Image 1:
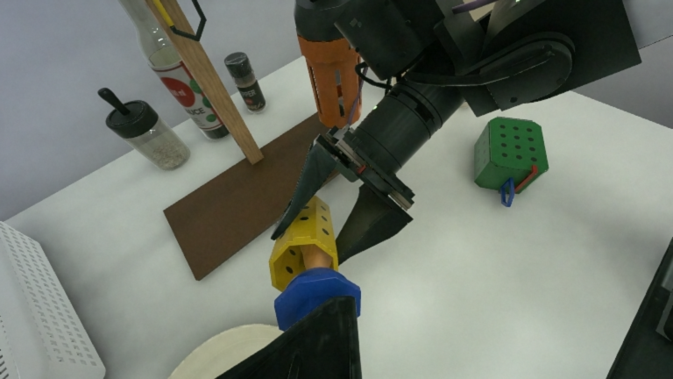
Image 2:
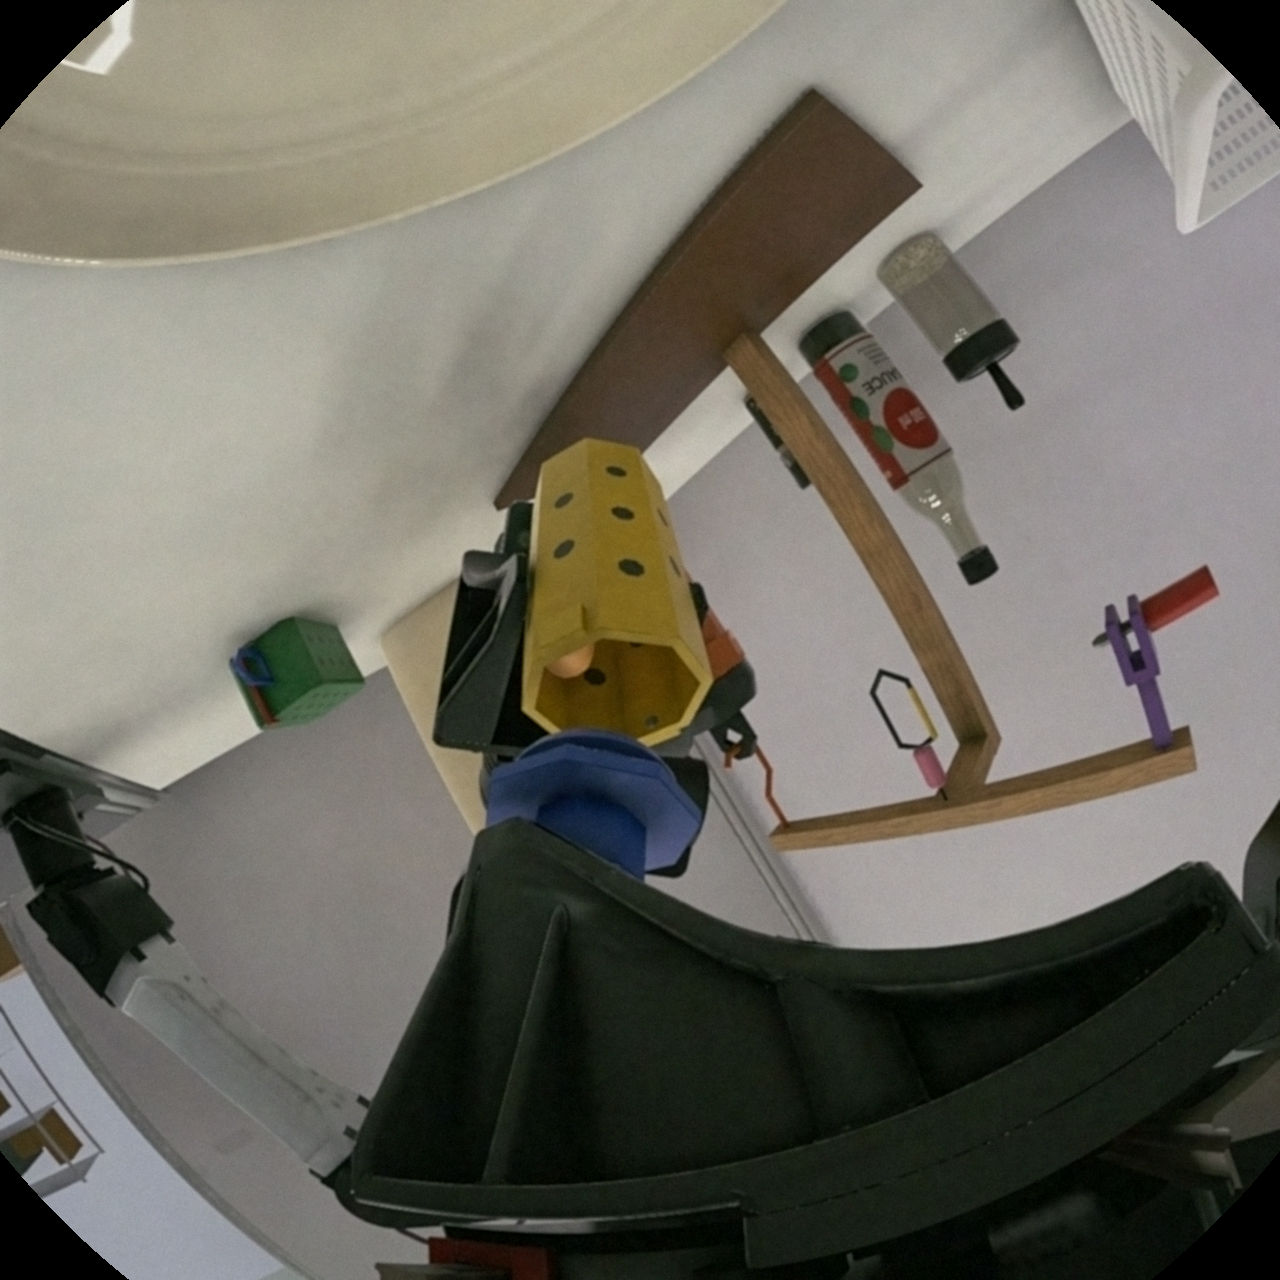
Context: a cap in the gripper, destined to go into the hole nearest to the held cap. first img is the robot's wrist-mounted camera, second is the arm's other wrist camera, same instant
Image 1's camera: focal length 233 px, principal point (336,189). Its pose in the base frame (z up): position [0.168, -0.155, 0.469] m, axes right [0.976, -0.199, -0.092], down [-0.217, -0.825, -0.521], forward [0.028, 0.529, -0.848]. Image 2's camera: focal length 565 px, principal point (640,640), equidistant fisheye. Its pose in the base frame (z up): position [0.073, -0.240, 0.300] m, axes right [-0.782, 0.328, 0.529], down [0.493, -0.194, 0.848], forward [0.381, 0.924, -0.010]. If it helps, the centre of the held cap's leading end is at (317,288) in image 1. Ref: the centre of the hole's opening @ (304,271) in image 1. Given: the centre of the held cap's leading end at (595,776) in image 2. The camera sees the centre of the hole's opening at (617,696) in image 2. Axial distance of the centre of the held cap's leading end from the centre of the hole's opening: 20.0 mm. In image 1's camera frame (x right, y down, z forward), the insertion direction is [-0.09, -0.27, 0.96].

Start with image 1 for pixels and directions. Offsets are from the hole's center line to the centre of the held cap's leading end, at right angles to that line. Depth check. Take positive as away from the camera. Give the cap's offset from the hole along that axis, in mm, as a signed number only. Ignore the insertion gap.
-1.7
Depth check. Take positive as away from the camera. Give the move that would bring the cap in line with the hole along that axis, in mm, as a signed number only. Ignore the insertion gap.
+1.7
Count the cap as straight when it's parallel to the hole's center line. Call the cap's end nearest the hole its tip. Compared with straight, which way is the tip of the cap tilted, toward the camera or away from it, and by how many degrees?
Toward the camera, 9.7°
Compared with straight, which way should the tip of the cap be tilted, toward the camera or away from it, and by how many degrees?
Away from the camera, 9.7°
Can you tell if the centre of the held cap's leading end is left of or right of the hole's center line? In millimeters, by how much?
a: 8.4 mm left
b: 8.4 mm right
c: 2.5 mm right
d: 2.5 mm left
b
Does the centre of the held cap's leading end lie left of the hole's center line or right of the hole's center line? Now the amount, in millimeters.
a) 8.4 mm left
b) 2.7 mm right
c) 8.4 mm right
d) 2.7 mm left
c
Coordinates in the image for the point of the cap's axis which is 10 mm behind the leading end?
(318,303)
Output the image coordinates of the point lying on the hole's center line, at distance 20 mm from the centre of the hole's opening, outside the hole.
(302,291)
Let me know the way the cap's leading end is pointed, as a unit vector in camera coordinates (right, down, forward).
[-0.17, -0.43, 0.89]
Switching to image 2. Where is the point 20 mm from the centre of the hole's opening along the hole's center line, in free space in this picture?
(624,762)
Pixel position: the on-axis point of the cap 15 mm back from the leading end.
(588,828)
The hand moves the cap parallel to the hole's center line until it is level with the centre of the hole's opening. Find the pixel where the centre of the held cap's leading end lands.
(590,710)
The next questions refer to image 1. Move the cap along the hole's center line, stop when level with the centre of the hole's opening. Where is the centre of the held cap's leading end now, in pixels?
(317,269)
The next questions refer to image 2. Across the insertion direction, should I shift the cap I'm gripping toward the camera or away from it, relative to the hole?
I should shift it toward the camera.
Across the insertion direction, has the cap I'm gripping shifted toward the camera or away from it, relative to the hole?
It has shifted away from the camera.
